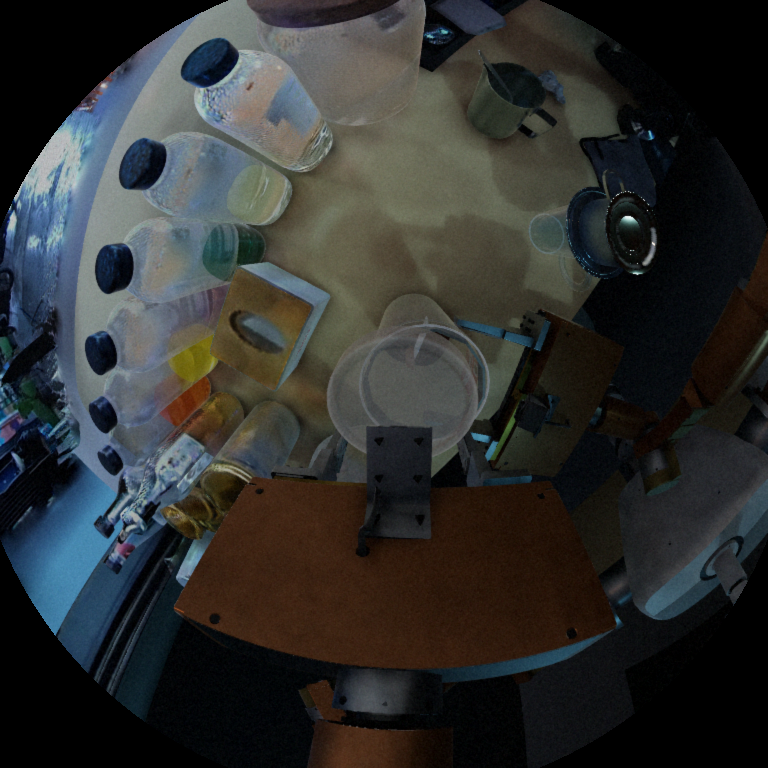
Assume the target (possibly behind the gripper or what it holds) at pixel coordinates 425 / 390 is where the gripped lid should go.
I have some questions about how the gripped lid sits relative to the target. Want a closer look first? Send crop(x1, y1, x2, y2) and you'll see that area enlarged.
crop(230, 240, 560, 570)
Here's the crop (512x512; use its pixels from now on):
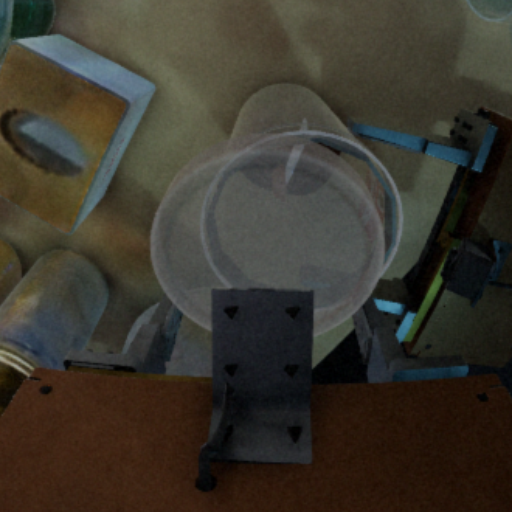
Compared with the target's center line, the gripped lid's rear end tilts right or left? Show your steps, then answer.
Leading end at (267, 239)
10 mm back along its center line: (267, 251)
If it were straight, that would be at (268, 250)
The difference has a component of 1.0 px left
At about 2.39 px/mm, that's 1.0 / 2.39 = 0.4 mm
Its rear end leans asin(0.4 / 10) = 2° that way, so its leading end points right
So: left
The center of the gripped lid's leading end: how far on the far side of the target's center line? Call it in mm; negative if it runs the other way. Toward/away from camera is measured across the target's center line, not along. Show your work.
Leading end at (267, 239), target at (303, 233)
Gap along the axis ≈ 8.3 mm
Pushed straight on, it lands at (267, 230)
Its miss has a component of 6.1 px to the near side
Scale that way ≈ 1.96 px/mm
Offset = 6.1 / 1.96 = 3.1 mm
So: -3.1
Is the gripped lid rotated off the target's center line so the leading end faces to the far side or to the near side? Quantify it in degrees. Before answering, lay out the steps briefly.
If it were straight, the gripped lid would be seen about 28° from end-on
It's seen about 32° from end-on
Its rear end leans 32 - 28 = 4° to the far side, so its leading end points to the near side
So: 4° to the near side
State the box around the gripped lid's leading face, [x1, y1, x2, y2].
[159, 132, 377, 320]
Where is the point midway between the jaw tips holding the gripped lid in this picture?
(268, 301)
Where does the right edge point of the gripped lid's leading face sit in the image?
(378, 230)
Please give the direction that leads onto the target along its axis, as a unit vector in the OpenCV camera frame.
[0.05, -0.43, 0.90]
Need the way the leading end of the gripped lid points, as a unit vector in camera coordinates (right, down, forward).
[0.08, -0.51, 0.86]
